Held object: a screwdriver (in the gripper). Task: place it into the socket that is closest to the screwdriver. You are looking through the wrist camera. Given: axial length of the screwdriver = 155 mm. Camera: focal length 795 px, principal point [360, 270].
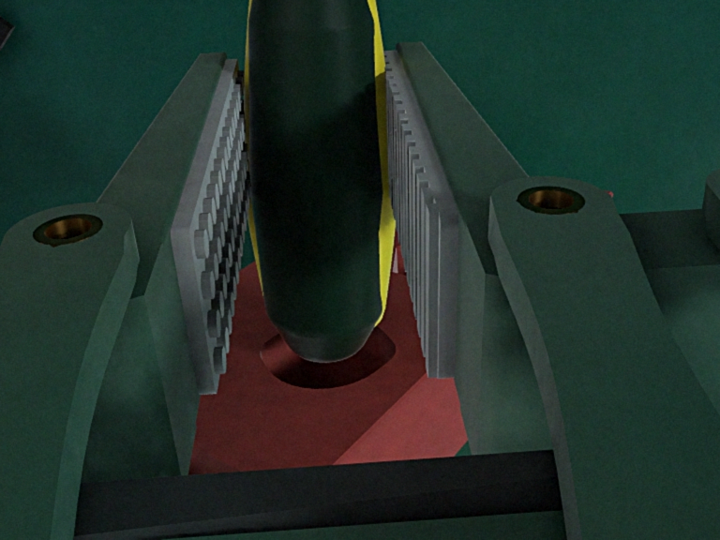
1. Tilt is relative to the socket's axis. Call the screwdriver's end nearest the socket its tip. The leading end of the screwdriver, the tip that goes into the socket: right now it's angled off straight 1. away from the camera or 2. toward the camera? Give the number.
2
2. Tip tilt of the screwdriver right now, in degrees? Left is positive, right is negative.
+4°
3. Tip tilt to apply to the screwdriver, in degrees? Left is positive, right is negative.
-4°
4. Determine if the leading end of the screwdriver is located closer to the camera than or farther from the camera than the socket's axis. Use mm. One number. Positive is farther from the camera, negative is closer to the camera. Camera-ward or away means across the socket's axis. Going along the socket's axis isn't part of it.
-3
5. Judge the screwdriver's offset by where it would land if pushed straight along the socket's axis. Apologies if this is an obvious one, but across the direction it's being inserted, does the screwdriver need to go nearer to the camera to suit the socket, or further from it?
further
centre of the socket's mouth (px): [327, 349]
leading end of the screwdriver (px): [326, 349]
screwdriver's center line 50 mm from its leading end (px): [317, 99]
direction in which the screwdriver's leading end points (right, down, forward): [0.01, 0.90, 0.44]
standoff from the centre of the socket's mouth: 2 mm
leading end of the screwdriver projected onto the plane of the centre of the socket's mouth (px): [328, 359]
